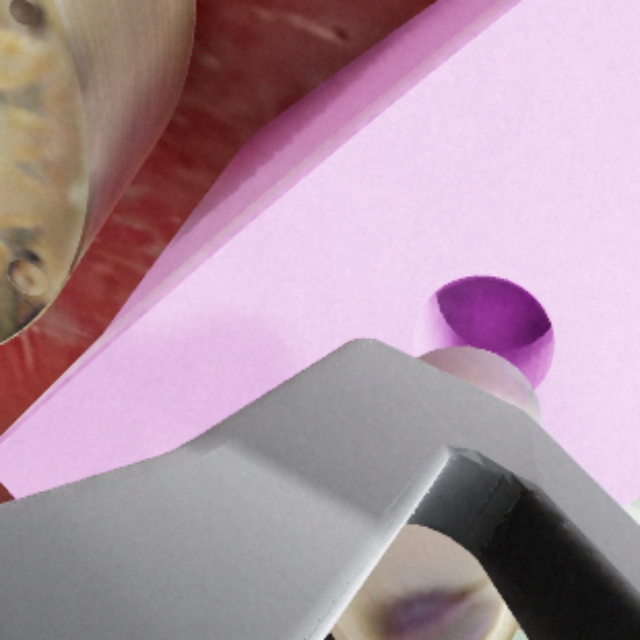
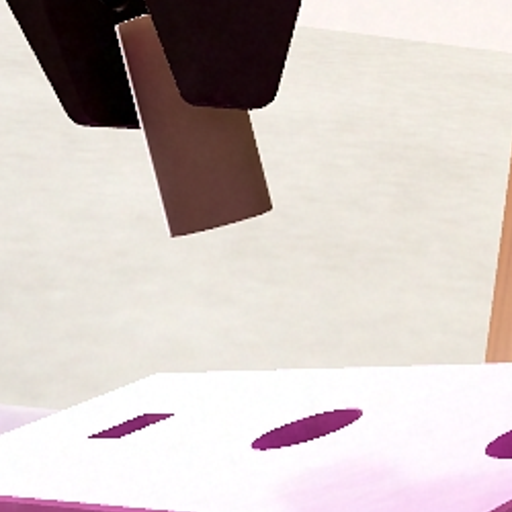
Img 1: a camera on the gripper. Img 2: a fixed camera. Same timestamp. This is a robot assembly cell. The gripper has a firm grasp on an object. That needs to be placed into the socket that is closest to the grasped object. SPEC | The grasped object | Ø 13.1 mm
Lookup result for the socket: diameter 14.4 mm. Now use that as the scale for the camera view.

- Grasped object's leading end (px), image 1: (462, 419)
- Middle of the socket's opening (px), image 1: (483, 342)
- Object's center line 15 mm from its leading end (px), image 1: (440, 508)
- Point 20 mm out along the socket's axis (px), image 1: (459, 424)
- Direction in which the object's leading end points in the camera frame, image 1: [0.08, -0.40, 0.91]
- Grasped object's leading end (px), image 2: (221, 223)
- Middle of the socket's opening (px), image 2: (307, 428)
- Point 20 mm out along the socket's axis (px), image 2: (266, 273)
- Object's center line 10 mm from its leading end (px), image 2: (201, 145)
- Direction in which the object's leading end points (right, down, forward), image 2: [0.25, 0.97, 0.00]
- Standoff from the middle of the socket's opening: 27 mm
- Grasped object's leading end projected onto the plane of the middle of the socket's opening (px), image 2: (278, 434)
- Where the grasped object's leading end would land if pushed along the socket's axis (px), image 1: (495, 307)

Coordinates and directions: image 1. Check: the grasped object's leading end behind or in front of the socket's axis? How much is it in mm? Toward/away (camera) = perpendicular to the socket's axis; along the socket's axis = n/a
4 mm in front

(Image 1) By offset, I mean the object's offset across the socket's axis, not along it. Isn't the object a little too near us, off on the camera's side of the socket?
Yes

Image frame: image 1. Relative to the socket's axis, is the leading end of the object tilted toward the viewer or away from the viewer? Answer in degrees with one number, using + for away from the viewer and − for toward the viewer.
0

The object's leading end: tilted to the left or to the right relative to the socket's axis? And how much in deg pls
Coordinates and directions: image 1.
1 degree left

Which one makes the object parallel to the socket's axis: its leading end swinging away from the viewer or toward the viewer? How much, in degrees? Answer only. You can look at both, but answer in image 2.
1 degree away
